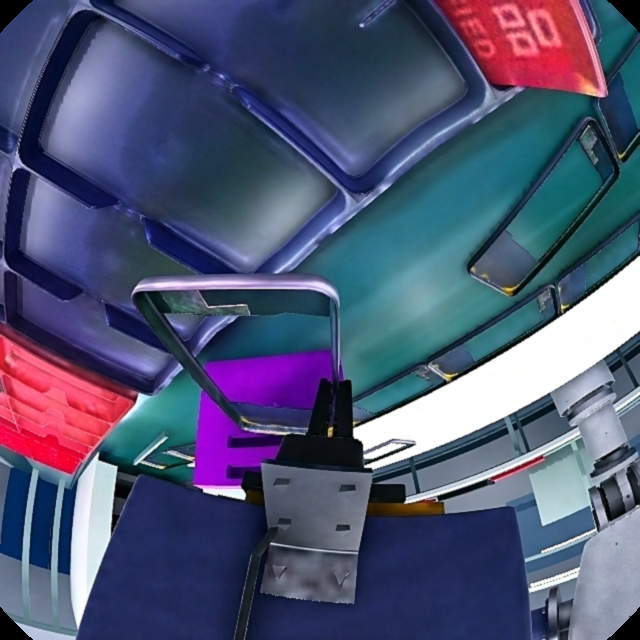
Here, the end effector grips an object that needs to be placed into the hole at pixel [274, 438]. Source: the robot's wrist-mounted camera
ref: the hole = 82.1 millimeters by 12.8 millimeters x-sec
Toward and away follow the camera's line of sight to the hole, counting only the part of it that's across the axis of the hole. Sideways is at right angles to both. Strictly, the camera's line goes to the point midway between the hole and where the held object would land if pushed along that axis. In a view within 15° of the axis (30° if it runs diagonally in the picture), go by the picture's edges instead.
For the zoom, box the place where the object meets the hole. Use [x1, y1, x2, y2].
[140, 150, 470, 480]
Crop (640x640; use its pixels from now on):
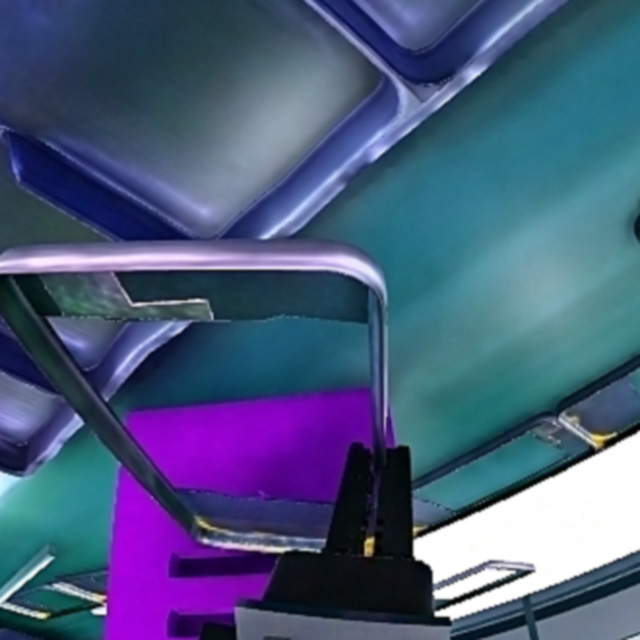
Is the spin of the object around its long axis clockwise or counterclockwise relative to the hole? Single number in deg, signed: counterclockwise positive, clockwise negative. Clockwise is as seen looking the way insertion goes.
-9.7
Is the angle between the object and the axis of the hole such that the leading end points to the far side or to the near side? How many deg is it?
Far side, 3.3°
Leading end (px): (289, 545)
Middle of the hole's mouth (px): (260, 559)
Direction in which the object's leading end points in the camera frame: [0.05, 0.60, 0.79]
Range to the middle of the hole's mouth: 25.0 cm
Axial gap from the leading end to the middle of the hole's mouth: 9 mm
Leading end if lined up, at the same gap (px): (256, 553)
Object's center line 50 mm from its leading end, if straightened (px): (267, 496)
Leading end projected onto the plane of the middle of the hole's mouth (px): (293, 552)
